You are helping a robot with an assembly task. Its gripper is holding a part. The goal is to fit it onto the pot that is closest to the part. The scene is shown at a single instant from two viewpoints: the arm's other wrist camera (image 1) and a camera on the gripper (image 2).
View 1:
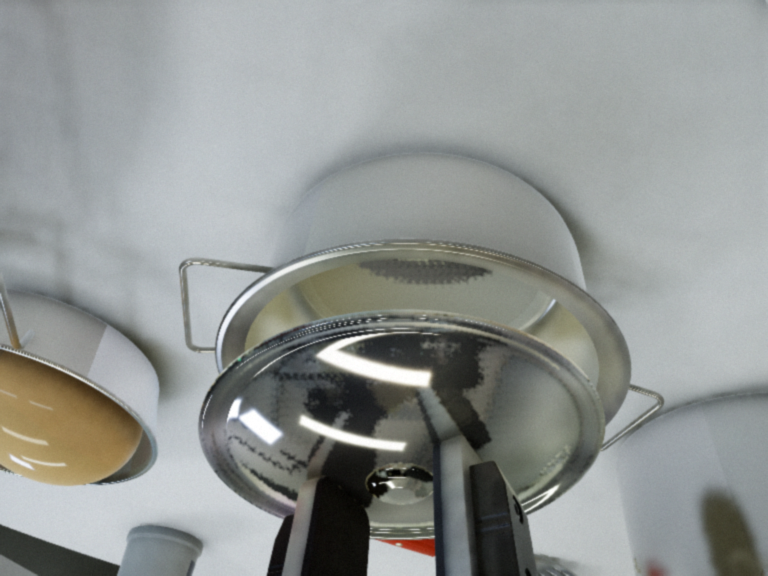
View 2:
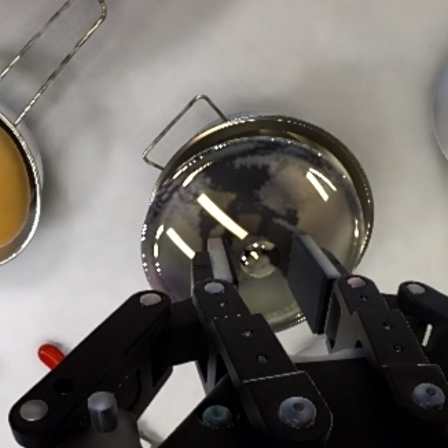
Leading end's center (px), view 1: (400, 447)
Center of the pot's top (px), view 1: (416, 388)
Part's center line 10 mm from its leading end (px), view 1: (401, 487)
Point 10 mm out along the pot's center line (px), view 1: (414, 424)
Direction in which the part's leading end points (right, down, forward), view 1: [0.00, -0.68, 0.74]
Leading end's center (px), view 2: (256, 247)
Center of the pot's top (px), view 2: (263, 227)
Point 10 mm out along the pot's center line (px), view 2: (265, 239)
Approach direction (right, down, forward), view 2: [0.07, -0.52, 0.85]
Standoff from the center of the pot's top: 14 mm
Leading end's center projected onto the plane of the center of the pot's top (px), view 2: (253, 230)
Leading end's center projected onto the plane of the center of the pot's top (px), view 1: (404, 395)
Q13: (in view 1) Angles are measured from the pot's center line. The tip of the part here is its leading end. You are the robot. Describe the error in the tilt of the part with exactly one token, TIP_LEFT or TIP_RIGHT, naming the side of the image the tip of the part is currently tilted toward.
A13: TIP_LEFT
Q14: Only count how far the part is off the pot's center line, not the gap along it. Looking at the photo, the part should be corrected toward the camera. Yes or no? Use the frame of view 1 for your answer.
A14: Yes
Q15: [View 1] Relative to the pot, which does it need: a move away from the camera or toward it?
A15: toward
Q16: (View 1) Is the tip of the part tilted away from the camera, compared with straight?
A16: Yes
